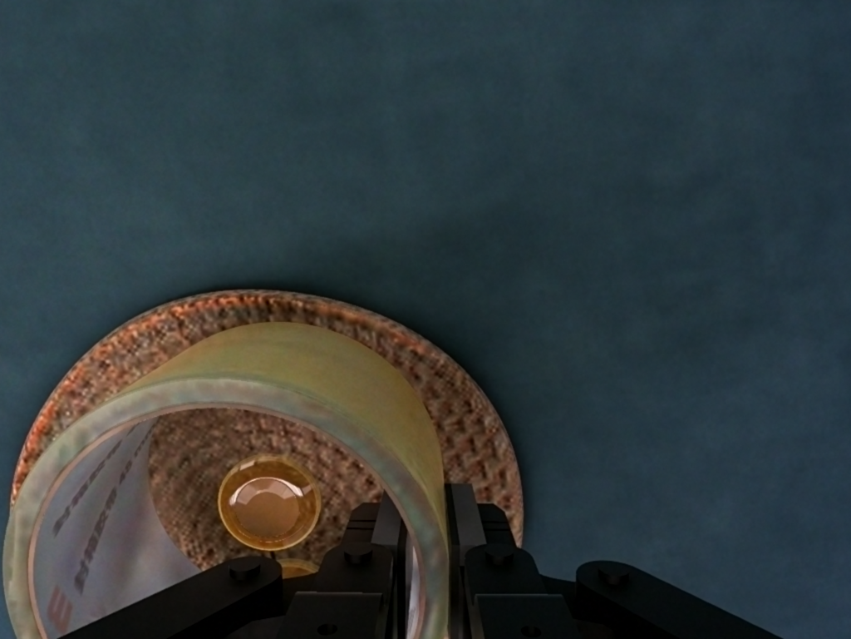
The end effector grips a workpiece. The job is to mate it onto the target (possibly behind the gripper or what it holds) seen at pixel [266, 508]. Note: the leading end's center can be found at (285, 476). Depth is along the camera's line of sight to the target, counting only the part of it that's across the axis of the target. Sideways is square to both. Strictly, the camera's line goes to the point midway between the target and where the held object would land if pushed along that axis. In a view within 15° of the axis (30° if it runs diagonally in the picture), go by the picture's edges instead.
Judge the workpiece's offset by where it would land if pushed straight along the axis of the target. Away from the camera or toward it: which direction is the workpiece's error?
Toward the camera.

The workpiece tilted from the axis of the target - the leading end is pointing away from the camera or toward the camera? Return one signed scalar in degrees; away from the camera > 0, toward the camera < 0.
-1

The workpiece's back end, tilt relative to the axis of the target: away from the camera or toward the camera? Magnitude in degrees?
Away, 1°
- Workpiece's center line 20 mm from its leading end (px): (267, 511)
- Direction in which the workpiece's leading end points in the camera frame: [0.00, -0.19, 0.98]
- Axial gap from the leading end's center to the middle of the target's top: 5 mm
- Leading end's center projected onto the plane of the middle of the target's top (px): (288, 470)
